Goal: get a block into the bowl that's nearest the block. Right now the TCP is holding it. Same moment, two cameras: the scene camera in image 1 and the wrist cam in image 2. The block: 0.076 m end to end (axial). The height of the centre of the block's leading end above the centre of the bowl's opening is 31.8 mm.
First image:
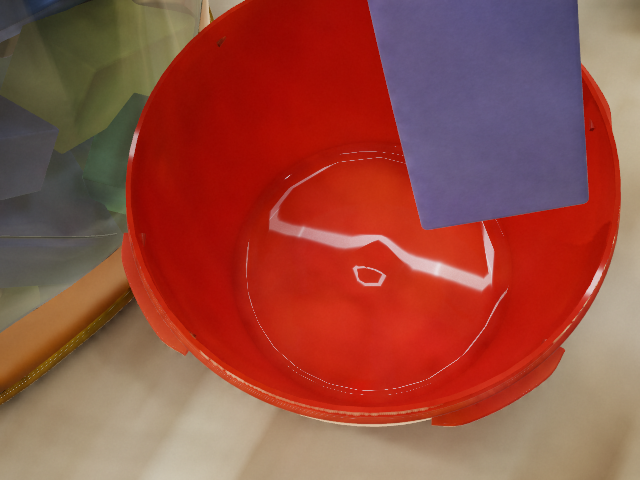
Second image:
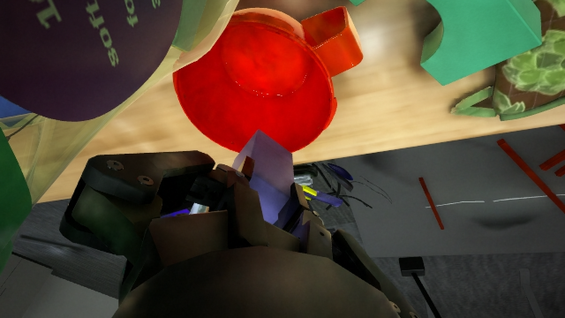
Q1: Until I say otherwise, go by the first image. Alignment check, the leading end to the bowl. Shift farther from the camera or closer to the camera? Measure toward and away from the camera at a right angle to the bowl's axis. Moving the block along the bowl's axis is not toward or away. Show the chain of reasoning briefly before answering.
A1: The first image: leading end at x=494, y=165, bowl at x=369, y=168
The second image: leading end at x=263, y=156, bowl at x=253, y=104
Let g be the gap along the axis, d the offset away from the first image's camera, and s the offset to the right in the first image
s ≈ 31.6 mm
In the first image it looks -0.2 mm out along the axis: 0.45 g + 0.89 d - 0.12 s = -0.2
In the second image it looks 40.5 mm out along the axis: 0.63 g - 0.67 d + 0.39 s = 40.5
Solving: g = 31.9 mm, d = -12.1 mm
Answer: farther

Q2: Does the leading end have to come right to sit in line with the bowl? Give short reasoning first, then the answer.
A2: Leading end at x=494, y=165, bowl at x=369, y=168
Gap along the axis ≈ 31.8 mm
Pushed straight in, it lands at x=481, y=219
Its miss has a component of 116.7 px right
Scale that way ≈ 3.69 px/mm
Offset = 116.7 / 3.69 = 31.6 mm
Answer: no

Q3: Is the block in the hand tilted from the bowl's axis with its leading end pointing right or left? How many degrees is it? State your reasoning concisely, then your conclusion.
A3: Leading end at x=494, y=165
30 mm back along its center line: x=478, y=64
If it were straight, that would be at x=511, y=100
The difference has a component of 34.0 px left
At about 4.78 px/mm, that's 34.0 / 4.78 = 7.1 mm
Its tail end leans asin(7.1 / 30) = 14° that way, so its leading end points right
Answer: 14 degrees right

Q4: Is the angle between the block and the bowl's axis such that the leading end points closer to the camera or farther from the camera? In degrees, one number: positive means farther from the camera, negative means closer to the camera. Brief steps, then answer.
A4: Leading end at x=494, y=165
30 mm back along its center line: x=478, y=64
If it were straight, that would be at x=511, y=100
The difference has a component of 39.7 px farther from the camera
At about 4.07 px/mm, that's 39.7 / 4.07 = 9.8 mm
Its tail end leans asin(9.8 / 30) = 19° that way, so its leading end points closer to the camera
Answer: -19

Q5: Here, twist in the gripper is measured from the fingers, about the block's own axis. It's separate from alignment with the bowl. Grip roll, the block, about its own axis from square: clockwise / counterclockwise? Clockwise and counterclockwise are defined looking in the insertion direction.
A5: clockwise

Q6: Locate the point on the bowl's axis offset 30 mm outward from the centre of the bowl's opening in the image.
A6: x=368, y=113

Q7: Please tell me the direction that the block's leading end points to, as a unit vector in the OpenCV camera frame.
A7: [0.24, 0.67, 0.70]

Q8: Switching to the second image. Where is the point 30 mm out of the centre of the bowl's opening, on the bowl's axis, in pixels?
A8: x=246, y=127

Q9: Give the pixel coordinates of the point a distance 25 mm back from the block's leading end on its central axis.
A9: x=260, y=169

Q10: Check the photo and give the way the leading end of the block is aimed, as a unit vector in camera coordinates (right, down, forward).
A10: [0.02, -0.42, 0.91]

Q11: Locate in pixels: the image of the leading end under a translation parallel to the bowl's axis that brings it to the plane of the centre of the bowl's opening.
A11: x=268, y=131

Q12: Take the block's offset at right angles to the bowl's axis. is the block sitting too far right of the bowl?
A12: yes
